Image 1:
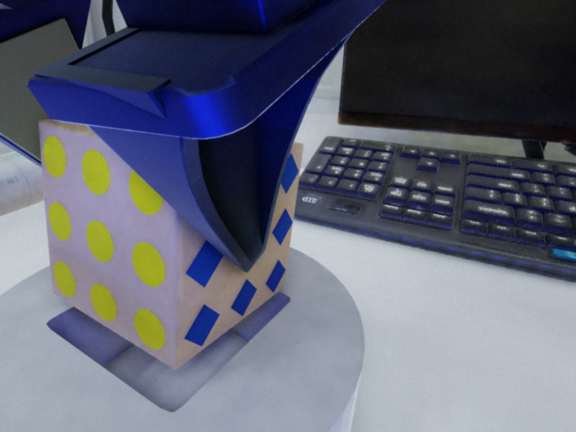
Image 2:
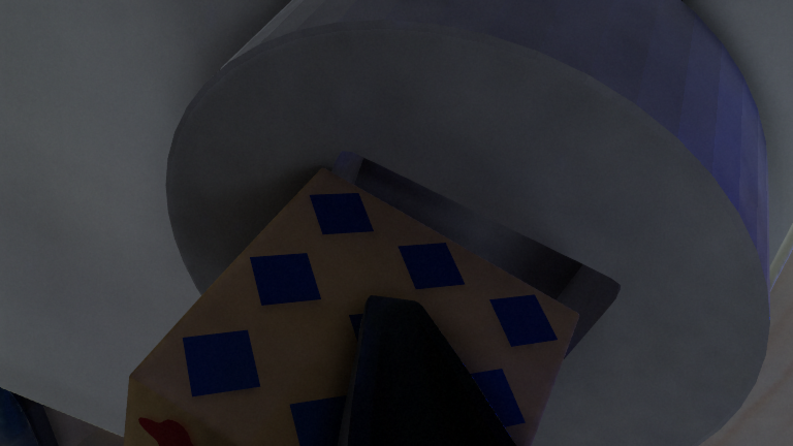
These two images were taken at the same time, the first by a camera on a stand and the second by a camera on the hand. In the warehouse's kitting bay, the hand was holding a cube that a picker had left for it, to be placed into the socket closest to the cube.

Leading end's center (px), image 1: (178, 292)
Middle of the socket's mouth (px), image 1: (178, 309)
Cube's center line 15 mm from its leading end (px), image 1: (179, 255)
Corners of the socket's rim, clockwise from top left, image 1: (41, 323), (181, 250), (294, 297), (172, 417)
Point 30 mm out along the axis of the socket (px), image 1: (172, 233)
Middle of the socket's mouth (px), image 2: (431, 304)
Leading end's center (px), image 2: (408, 319)
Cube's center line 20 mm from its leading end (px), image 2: (366, 386)
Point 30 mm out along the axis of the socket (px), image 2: (382, 417)
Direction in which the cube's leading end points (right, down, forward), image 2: [0.42, -0.57, 0.70]
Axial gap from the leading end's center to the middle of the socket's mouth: 0.004 m
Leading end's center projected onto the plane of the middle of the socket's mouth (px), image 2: (414, 305)
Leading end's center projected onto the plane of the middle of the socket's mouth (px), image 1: (178, 301)

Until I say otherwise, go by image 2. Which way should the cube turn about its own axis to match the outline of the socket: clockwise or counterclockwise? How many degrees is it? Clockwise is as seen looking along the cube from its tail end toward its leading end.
Clockwise, 0.6°

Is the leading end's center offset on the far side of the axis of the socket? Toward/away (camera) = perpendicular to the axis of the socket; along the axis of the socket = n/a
Yes

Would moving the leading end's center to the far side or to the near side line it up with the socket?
Near side

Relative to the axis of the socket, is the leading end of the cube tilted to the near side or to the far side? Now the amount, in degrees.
Far side, 1.5°

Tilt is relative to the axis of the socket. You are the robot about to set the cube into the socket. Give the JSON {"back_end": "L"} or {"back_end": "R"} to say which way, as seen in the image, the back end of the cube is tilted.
{"back_end": "L"}

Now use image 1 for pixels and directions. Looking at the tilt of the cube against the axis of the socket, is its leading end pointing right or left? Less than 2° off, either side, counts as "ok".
Left
